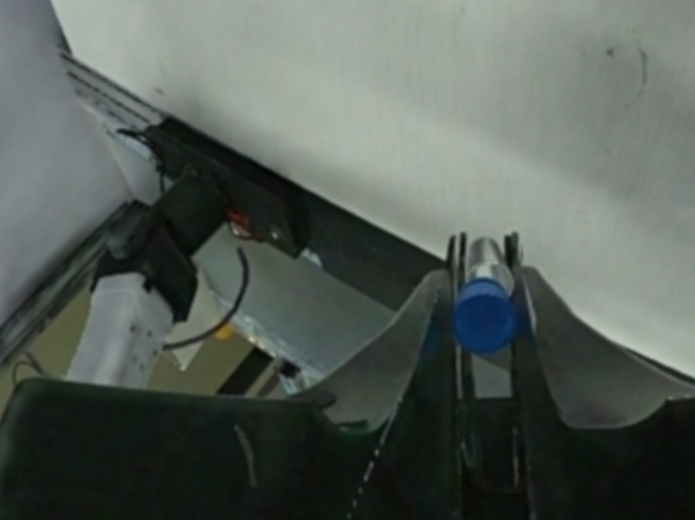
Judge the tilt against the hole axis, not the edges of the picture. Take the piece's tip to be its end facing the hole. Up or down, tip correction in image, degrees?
Down 8°
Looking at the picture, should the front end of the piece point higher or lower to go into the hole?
lower
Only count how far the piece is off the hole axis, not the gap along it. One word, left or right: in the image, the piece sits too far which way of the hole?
left
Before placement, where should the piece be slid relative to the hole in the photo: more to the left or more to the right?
It should be slid more to the right.
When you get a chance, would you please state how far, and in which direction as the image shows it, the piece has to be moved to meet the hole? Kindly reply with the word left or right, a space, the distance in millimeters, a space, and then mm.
right 2 mm
